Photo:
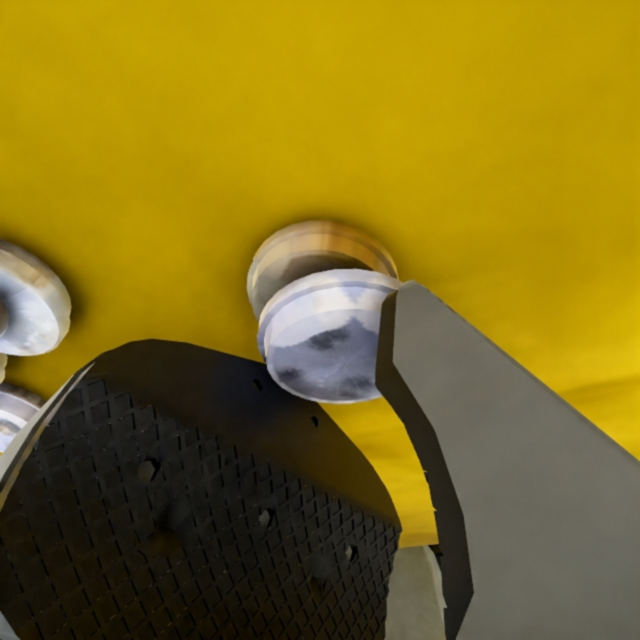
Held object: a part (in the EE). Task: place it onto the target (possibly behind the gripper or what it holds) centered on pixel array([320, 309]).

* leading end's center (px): [342, 328]
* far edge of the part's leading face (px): [335, 376]
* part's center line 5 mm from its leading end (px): [344, 354]
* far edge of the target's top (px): [317, 356]
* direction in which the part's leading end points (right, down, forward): [-0.02, -0.75, 0.67]
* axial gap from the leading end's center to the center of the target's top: 0.005 m
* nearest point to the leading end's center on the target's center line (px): [318, 328]
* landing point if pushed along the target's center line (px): [343, 309]

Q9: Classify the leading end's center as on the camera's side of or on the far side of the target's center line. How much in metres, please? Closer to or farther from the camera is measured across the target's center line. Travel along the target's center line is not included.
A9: 0.000 m

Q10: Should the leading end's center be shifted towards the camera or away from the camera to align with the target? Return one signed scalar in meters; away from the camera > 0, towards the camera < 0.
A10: 0.000

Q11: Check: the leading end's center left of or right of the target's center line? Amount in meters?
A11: 0.004 m right

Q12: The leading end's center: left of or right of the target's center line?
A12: right

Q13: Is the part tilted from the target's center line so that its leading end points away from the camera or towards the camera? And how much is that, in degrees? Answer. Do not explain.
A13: 5° towards

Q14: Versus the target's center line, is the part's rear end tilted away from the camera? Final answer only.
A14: yes

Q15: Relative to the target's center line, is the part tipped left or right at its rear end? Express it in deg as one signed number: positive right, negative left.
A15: +6

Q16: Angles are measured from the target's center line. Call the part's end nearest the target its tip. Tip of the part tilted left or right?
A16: Left
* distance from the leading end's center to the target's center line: 0.004 m
